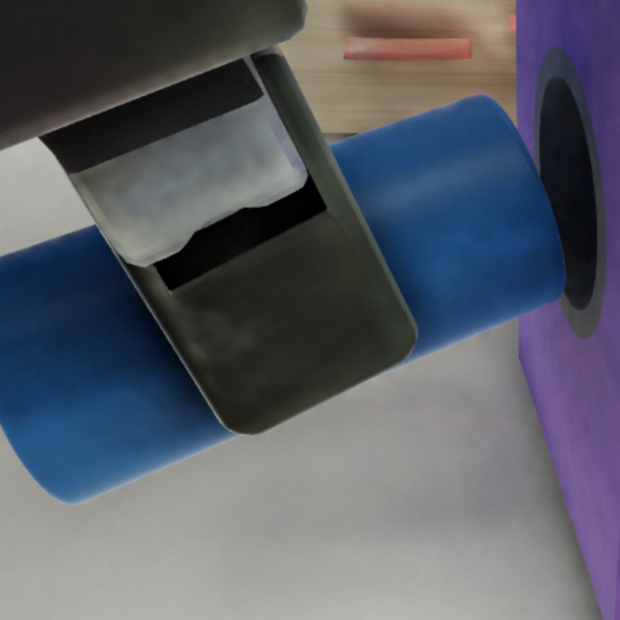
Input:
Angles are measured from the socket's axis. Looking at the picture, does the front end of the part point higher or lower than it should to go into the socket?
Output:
higher
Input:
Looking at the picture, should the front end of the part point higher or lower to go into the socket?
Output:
lower
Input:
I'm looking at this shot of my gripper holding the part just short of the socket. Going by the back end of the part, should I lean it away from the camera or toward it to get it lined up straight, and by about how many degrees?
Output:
Away from the camera, 3°
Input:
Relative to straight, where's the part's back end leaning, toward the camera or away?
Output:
It's leaning toward the camera.
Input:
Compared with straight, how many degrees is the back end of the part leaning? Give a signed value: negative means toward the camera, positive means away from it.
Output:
-3°
